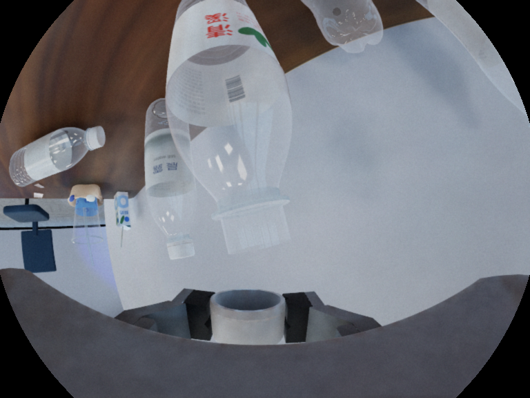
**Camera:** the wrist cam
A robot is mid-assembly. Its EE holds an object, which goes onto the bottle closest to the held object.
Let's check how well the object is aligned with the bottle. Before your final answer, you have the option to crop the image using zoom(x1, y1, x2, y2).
zoom(120, 110, 360, 350)
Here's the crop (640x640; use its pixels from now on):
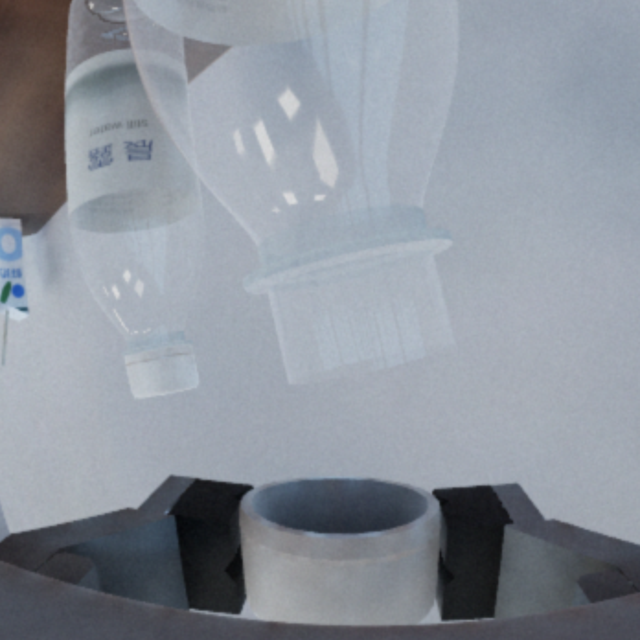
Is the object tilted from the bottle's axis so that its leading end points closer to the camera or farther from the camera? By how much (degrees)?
0 degrees
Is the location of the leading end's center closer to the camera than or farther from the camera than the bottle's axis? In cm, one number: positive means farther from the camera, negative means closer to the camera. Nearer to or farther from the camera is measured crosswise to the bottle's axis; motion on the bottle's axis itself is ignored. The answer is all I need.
0.00
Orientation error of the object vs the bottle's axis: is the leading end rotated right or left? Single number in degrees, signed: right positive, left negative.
14
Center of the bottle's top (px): [350, 272]
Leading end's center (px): [340, 501]
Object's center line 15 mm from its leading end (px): [340, 584]
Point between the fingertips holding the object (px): [343, 520]
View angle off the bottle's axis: 84 degrees
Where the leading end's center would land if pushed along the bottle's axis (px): [286, 286]
